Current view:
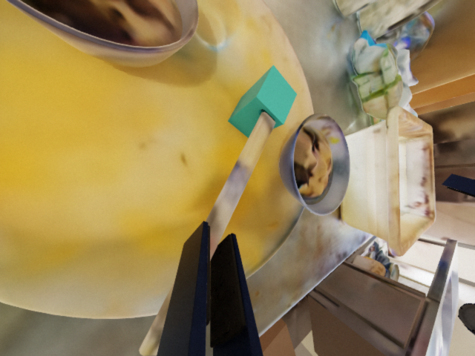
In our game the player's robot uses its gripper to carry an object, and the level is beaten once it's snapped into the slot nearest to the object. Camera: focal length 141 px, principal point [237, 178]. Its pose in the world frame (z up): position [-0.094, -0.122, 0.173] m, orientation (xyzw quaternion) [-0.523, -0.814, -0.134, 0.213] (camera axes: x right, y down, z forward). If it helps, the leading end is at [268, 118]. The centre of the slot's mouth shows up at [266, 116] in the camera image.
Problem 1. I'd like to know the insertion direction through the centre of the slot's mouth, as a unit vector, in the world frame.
[-1.00, 0.08, 0.00]
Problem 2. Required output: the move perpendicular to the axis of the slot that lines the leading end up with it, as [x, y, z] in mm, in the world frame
[-0.1, -1.5, -2.2]
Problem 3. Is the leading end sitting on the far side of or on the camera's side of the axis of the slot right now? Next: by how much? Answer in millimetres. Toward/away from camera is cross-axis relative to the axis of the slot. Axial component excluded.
Camera's side, 1.3 mm
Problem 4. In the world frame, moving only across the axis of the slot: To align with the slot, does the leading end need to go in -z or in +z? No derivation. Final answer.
-z
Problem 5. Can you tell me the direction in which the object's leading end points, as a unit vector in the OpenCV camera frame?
[0.43, -0.87, 0.24]
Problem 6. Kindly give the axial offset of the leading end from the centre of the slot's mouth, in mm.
1.9 mm
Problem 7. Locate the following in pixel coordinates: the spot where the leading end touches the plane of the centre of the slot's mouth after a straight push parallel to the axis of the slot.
[269, 117]
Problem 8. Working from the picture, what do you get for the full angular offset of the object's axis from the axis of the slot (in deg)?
0.6 deg
